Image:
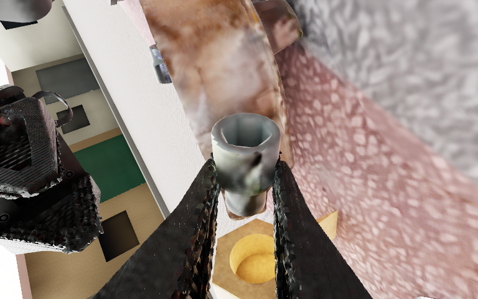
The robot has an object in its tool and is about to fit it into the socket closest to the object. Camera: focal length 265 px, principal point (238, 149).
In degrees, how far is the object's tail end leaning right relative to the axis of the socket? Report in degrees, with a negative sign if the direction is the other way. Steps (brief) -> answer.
Leading end at (245, 201)
30 mm back along its center line: (245, 155)
If it were straight, that would be at (235, 151)
The difference has a component of 9.3 px right
At about 2.36 px/mm, that's 9.3 / 2.36 = 3.9 mm
Its tail end leans asin(3.9 / 30) = 7° that way, so its leading end points left
Final answer: 7

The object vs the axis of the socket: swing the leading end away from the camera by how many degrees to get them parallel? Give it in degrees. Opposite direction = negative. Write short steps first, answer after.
Leading end at (245, 201)
30 mm back along its center line: (245, 155)
If it were straight, that would be at (235, 151)
The difference has a component of 4.8 px toward the camera
At about 1.34 px/mm, that's 4.8 / 1.34 = 3.6 mm
Its tail end leans asin(3.6 / 30) = 7° that way, so its leading end points away from the camera
Final answer: -7

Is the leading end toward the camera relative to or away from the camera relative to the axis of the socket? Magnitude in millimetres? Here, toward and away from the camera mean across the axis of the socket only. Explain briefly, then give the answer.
Leading end at (245, 201), socket at (256, 256)
Gap along the axis ≈ 42.5 mm
Pushed straight in, it lands at (255, 253)
Its miss has a component of 3.6 px away from the camera
Scale that way ≈ 1.54 px/mm
Offset = 3.6 / 1.54 = 2.3 mm
Final answer: 2.3 mm away

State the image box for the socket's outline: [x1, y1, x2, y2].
[229, 233, 284, 283]

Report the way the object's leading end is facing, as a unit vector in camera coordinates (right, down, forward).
[0.01, 0.77, 0.64]

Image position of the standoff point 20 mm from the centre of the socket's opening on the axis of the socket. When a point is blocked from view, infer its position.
(252, 234)

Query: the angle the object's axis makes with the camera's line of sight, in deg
39

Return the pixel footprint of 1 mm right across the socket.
1.7

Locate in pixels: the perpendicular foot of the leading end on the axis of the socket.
(246, 204)
